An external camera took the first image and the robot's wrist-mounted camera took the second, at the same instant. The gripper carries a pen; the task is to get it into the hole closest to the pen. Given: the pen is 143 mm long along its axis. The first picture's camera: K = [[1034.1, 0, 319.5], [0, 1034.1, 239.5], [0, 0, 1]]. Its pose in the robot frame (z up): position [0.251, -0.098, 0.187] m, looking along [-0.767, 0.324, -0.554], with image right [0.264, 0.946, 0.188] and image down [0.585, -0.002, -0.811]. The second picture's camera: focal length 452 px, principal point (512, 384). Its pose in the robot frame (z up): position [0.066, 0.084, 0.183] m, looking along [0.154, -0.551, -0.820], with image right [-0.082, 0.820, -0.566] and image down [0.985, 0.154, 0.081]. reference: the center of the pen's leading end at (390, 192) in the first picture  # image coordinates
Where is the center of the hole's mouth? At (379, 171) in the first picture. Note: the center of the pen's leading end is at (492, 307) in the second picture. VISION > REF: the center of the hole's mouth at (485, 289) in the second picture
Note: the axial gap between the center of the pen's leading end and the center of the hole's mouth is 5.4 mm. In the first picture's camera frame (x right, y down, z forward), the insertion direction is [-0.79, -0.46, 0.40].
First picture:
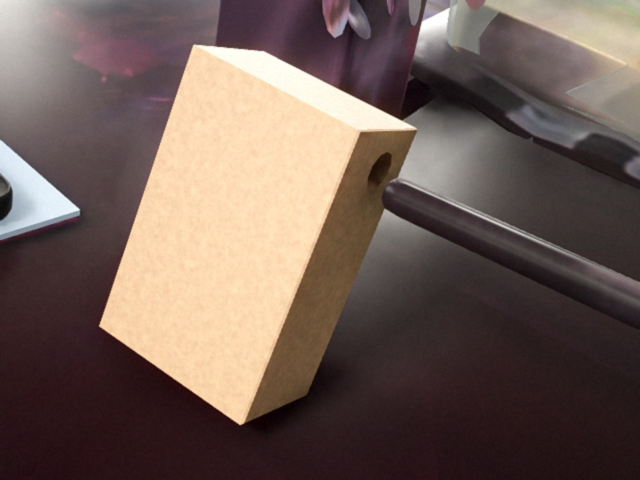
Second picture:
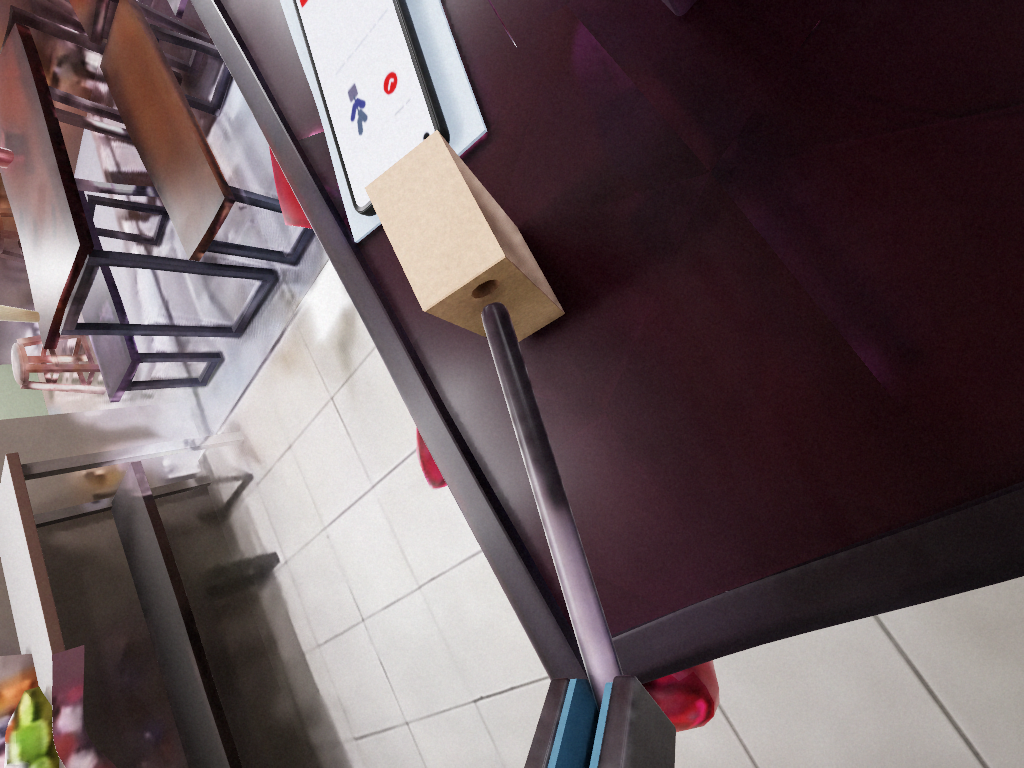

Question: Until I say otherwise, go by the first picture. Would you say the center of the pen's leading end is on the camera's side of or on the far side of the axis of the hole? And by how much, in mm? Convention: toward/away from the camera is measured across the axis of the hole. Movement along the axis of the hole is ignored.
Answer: Camera's side, 0.6 mm

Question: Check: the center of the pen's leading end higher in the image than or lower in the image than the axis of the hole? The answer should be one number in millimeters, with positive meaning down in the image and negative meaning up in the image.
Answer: 3.2

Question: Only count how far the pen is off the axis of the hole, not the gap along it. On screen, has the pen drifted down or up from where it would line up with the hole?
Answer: Down

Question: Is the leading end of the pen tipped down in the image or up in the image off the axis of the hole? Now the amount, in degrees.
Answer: Down, 3°

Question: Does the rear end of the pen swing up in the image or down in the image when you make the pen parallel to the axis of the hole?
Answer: Down

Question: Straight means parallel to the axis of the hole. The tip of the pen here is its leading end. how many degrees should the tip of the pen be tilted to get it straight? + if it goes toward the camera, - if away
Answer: +10°

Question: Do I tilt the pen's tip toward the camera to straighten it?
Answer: Yes.
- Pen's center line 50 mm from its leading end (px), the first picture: (579, 279)
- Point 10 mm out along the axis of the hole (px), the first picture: (414, 189)
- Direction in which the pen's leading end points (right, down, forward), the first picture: [-0.74, -0.38, 0.55]
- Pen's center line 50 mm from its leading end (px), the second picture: (538, 458)
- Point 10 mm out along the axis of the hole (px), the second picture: (499, 315)
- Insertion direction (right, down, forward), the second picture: [-0.44, -0.87, 0.22]
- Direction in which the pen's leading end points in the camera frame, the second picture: [-0.28, -0.92, 0.27]
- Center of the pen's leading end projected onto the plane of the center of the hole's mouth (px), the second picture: (485, 293)
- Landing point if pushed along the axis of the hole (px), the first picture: (372, 182)

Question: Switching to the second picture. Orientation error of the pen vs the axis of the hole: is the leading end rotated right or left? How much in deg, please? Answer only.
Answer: Right, 9°

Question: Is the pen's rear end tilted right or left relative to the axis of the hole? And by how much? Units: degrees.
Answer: Left, 9°
